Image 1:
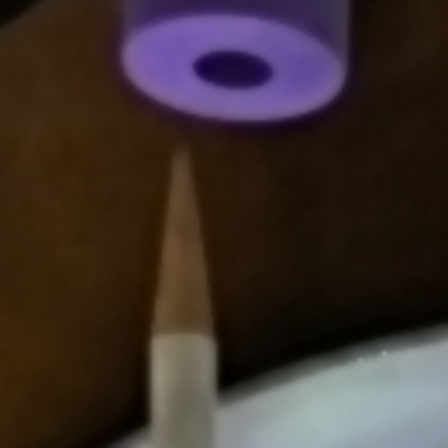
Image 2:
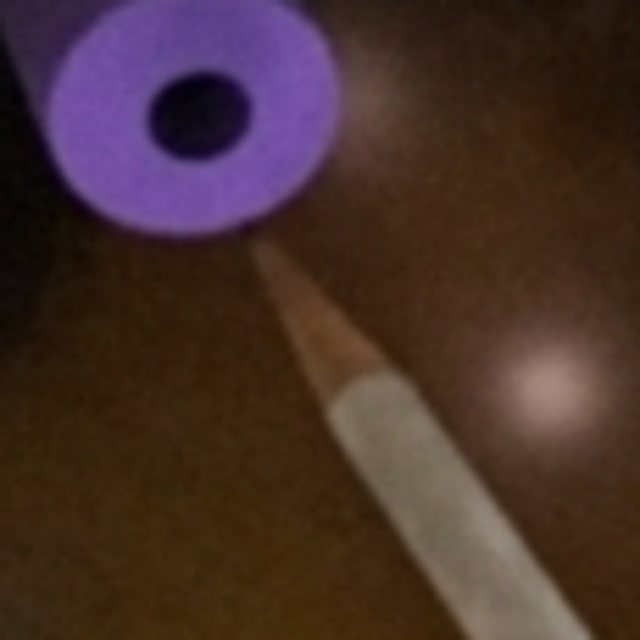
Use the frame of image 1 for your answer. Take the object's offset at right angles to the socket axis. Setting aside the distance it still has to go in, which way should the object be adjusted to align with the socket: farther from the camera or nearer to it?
Nearer
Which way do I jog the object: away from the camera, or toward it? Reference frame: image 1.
toward
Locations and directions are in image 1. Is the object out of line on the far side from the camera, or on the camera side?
On the far side from the camera, 4 mm.
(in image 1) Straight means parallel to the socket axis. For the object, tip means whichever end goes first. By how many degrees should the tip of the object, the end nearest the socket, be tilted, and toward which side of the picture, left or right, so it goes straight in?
5° to the right
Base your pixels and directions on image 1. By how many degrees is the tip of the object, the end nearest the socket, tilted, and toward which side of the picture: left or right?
5° to the left
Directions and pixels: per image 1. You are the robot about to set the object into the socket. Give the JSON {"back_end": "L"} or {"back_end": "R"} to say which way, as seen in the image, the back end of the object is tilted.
{"back_end": "R"}
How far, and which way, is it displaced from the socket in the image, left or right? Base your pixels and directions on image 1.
4 mm left
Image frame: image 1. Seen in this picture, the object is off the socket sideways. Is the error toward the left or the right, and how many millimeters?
Toward the left, 4 mm
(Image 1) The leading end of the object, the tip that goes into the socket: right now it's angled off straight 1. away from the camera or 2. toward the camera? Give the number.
2
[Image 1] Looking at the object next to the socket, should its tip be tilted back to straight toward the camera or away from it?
Its tip should be tilted back away from the camera.
